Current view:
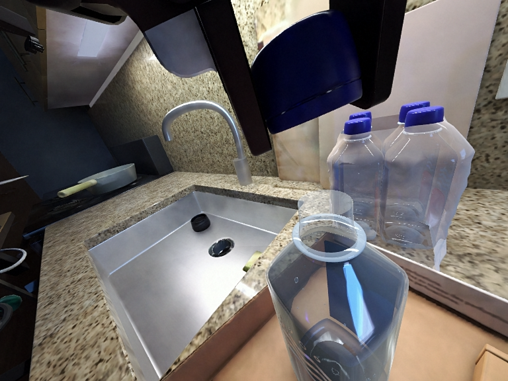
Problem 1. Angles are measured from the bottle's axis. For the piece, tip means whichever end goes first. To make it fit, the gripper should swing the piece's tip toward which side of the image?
Left
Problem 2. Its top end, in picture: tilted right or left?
left
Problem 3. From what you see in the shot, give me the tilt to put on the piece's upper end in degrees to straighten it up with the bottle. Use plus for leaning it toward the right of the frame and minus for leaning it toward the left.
11°
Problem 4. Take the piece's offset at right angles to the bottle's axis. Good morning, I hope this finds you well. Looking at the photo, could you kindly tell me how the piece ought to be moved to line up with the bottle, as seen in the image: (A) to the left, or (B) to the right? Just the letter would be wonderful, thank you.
B
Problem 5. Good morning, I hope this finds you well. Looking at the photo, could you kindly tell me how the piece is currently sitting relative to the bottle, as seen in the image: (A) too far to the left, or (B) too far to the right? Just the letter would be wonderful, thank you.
A
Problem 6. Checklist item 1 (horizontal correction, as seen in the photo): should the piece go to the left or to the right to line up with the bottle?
Right
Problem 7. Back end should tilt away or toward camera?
toward
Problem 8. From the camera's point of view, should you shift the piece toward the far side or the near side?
The far side
